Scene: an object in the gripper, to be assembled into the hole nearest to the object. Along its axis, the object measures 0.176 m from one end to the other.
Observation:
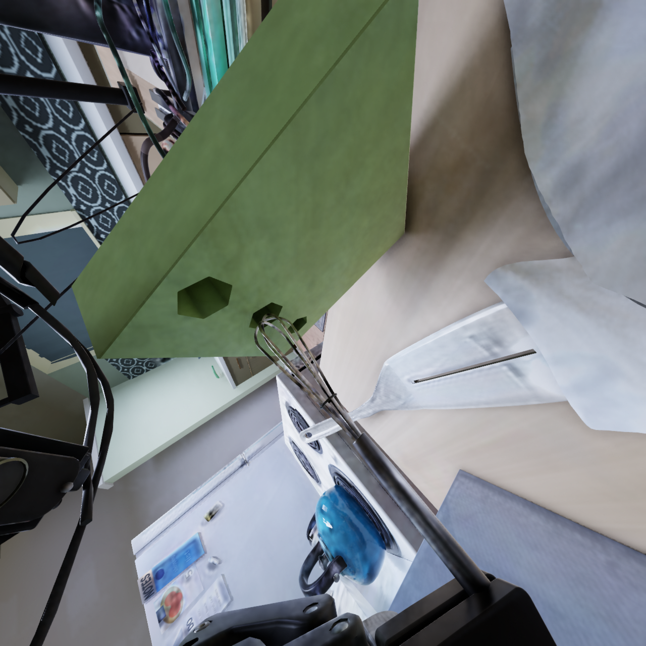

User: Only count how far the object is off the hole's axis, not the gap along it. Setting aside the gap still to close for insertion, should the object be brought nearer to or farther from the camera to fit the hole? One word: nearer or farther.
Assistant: farther
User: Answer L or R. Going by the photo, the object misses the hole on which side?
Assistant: L
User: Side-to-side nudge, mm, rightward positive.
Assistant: 2.2 mm
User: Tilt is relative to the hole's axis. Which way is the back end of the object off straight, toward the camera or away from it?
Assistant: Toward the camera, by 3°.
